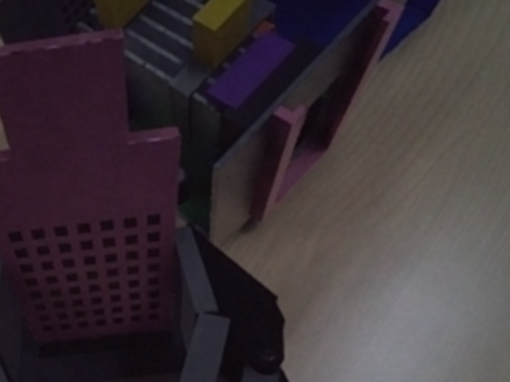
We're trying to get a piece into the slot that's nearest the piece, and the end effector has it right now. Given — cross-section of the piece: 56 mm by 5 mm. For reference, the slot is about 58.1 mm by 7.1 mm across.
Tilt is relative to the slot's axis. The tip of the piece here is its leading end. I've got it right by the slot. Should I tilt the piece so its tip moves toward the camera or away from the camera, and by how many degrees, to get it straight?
Tip toward the camera, 4.4°
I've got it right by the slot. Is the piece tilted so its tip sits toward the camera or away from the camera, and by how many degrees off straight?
Tip away from the camera, 4.4°
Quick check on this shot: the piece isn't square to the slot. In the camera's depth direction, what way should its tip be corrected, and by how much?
Toward the camera, 4.4°
